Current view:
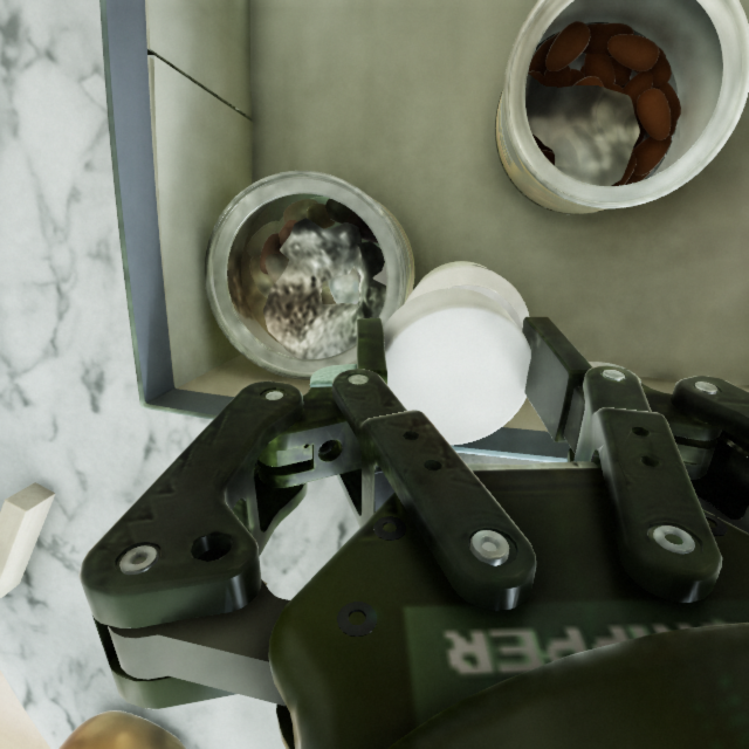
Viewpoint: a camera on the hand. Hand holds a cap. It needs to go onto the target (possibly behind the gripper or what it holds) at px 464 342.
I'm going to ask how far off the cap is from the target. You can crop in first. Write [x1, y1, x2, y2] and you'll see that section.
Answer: [330, 210, 590, 470]
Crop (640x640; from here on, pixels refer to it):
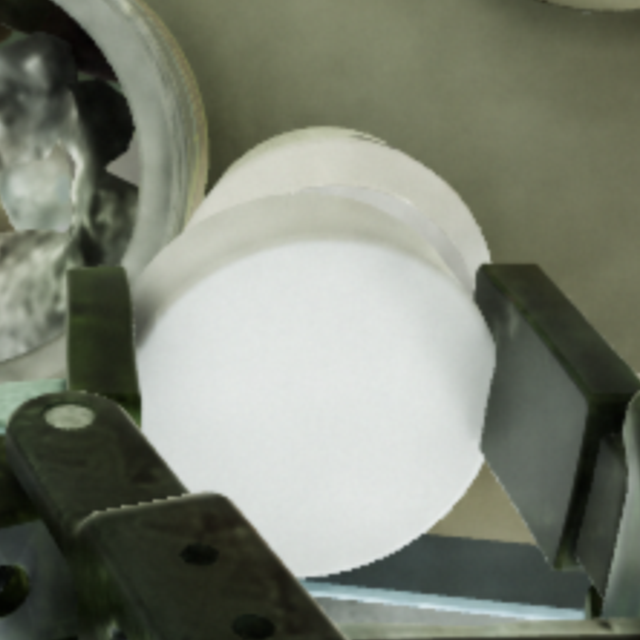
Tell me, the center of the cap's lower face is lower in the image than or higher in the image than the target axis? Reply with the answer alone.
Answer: lower
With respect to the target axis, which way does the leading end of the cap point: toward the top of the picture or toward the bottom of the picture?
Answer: up
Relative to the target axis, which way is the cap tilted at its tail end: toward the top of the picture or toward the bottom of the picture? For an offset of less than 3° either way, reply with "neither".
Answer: down
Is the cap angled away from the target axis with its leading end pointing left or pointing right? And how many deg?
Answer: 10° left
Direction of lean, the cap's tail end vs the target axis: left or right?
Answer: right
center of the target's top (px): [332, 327]
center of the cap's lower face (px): [287, 364]
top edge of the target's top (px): [337, 182]
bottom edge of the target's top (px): [327, 465]
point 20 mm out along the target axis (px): [337, 353]
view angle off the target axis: 10°
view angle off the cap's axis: 27°
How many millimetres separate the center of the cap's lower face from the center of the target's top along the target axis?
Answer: Can't tell exactly from nearly end-on: roughly 15 to 36 mm. A look from the side would settle it.
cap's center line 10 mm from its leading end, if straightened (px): [287, 380]
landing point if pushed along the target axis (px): [287, 338]
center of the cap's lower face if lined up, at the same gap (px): [337, 352]
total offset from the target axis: 7 mm
